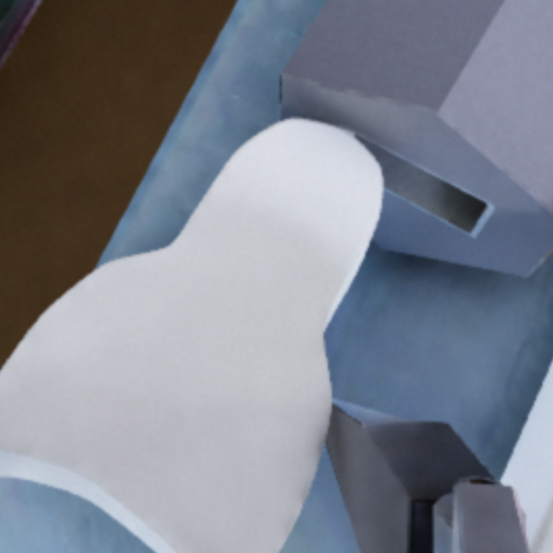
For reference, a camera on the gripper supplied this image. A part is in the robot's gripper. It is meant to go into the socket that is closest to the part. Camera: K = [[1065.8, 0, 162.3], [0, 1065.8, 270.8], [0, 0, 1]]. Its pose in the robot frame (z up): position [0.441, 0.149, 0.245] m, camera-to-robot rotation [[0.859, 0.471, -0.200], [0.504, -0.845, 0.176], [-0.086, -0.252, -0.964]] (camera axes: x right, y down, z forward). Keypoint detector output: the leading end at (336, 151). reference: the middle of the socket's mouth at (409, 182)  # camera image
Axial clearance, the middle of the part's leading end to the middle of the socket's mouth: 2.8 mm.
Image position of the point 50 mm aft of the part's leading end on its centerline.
(201, 360)
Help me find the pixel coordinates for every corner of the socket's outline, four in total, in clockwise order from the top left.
(344, 127), (489, 204), (470, 234), (337, 162)
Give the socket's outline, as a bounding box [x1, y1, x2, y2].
[337, 127, 489, 234]
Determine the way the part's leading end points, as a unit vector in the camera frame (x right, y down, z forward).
[0.53, -0.77, 0.35]
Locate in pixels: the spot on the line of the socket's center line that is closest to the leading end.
(401, 194)
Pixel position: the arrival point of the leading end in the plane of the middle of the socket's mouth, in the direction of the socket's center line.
(343, 139)
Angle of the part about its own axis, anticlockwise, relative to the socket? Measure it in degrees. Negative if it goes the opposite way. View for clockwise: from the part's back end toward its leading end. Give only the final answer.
1
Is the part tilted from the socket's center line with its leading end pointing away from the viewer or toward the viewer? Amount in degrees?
Away, 11°
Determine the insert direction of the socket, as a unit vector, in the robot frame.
[0.03, 1.00, 0.00]
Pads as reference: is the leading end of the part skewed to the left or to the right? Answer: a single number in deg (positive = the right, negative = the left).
34
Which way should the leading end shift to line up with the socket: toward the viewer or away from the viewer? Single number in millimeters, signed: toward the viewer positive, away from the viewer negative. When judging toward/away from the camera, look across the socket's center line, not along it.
-2
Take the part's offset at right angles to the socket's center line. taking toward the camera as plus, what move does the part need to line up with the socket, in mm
-2 mm
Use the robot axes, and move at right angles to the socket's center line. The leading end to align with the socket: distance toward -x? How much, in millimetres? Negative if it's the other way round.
-15
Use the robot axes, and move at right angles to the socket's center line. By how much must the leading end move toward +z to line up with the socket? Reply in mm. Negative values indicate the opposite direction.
-4
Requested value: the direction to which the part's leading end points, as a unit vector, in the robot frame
[0.02, 0.98, -0.19]
